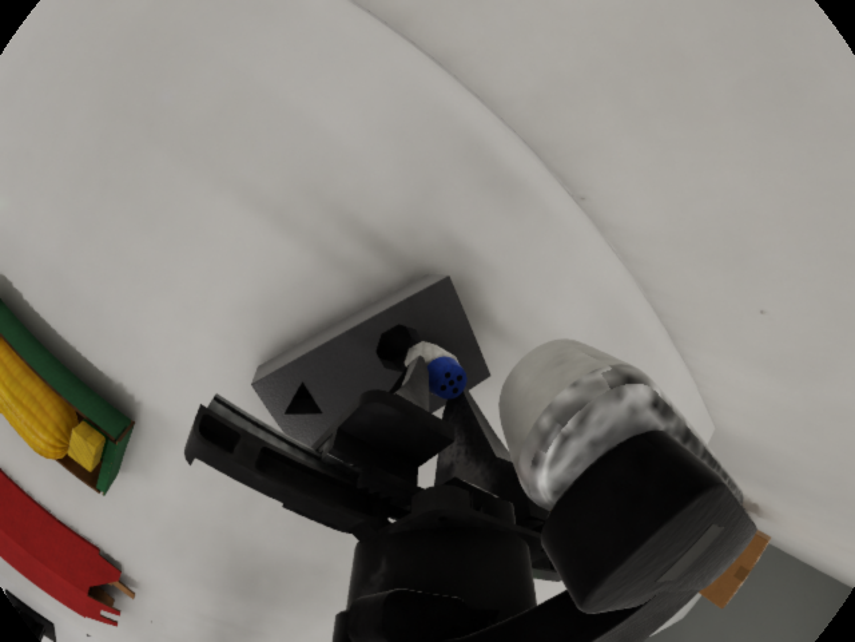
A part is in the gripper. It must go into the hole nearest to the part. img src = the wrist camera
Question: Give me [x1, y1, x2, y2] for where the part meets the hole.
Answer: [320, 290, 480, 450]
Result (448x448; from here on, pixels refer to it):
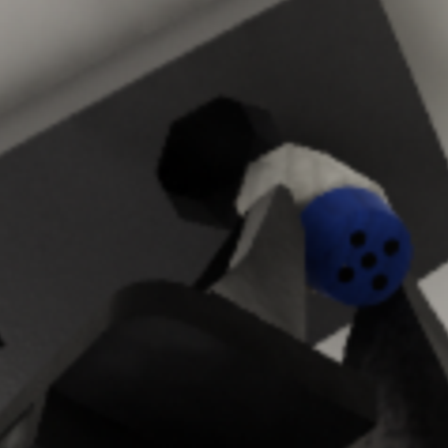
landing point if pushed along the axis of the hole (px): (275, 186)
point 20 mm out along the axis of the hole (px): (252, 188)
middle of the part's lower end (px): (288, 196)
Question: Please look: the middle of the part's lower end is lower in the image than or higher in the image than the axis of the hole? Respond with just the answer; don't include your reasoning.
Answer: lower
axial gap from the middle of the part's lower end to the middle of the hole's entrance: 8.6 mm
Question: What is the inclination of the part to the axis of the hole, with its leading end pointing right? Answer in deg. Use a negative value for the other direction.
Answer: 3
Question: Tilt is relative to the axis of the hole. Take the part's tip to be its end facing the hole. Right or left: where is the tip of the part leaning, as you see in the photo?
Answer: right
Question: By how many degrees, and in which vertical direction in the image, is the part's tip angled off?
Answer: 2° down
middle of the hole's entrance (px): (224, 164)
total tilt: 3°
